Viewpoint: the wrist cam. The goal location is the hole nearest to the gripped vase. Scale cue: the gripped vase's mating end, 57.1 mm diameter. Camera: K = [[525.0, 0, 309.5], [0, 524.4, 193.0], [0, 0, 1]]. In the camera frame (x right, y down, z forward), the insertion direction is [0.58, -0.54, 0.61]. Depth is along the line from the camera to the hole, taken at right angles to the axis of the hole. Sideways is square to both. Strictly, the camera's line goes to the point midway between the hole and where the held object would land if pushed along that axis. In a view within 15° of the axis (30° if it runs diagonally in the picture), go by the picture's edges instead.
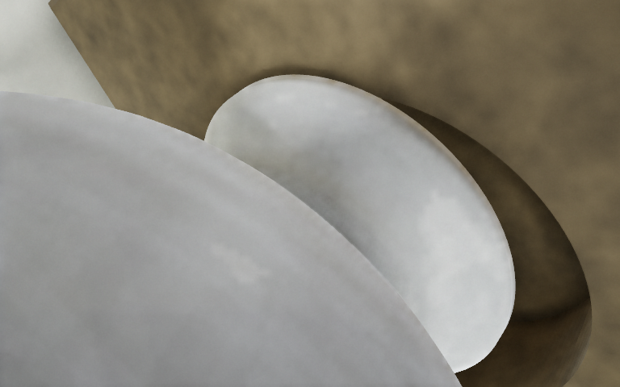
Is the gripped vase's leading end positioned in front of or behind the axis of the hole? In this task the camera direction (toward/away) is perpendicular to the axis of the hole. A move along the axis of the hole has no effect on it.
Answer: in front

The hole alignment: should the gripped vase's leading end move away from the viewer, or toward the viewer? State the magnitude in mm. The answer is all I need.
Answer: away, 12.0 mm

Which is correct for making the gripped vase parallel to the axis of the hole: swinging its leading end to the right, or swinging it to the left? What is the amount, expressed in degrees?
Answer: 0°
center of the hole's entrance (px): [384, 268]
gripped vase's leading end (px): [341, 236]
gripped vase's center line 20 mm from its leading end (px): [244, 345]
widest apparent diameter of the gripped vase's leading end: 358 px
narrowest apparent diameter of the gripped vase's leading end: 216 px
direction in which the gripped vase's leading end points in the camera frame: [0.57, -0.55, 0.61]
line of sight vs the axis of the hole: 53°
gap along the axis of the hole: 9.7 mm
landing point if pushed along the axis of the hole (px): [377, 197]
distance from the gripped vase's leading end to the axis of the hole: 14.2 mm
